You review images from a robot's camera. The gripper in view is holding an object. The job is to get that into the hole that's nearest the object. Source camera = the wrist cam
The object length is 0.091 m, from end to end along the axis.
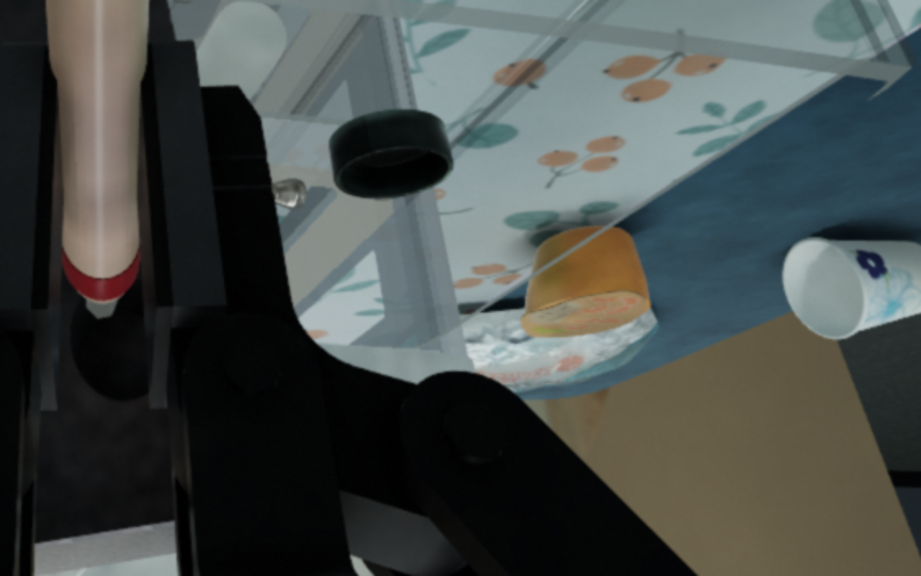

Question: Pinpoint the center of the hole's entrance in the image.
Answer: [121, 335]
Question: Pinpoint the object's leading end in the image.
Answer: [102, 299]
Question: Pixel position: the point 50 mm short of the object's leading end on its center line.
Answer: [99, 81]
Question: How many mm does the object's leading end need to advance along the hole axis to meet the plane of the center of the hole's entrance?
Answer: 3.6 mm
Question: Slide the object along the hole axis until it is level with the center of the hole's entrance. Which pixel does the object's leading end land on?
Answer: [103, 307]
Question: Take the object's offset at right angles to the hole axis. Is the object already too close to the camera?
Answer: No
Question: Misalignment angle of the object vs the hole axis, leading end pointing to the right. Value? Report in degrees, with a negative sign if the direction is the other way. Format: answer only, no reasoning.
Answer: -5.2
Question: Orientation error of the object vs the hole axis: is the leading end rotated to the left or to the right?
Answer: left
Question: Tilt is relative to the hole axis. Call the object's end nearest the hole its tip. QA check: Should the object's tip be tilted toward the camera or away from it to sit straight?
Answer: The tip should be tilted 10.0° away from the camera.
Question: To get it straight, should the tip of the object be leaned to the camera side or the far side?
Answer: Lean it 10.0° to the far side.
